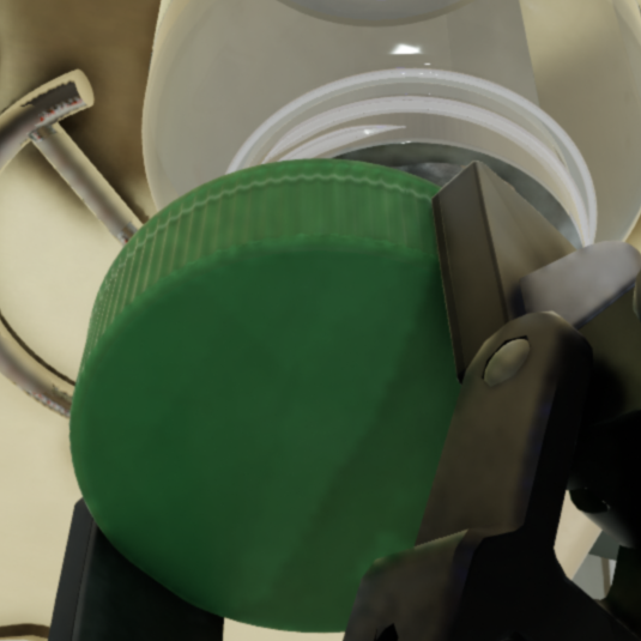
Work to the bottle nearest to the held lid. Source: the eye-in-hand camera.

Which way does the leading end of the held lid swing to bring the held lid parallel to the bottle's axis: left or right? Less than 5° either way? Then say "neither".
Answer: neither
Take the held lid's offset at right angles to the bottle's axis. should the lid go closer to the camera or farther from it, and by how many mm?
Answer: farther from the camera, 2 mm
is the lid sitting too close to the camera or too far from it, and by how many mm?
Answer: too close to the camera, 2 mm
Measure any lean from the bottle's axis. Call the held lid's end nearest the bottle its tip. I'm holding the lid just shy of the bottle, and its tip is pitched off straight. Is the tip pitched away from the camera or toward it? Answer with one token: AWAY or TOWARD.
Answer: AWAY
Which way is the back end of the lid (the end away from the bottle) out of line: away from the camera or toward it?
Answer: Toward it
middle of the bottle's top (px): [406, 289]
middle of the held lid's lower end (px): [317, 364]
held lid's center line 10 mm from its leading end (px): [317, 411]
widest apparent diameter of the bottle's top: 362 px
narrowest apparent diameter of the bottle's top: 274 px
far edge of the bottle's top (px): [405, 415]
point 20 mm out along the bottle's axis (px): [412, 391]
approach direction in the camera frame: [0.06, -0.66, 0.75]
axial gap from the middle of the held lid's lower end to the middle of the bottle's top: 17 mm
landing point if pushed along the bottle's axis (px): [318, 277]
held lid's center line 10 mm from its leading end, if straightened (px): [316, 420]
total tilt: 8.4°
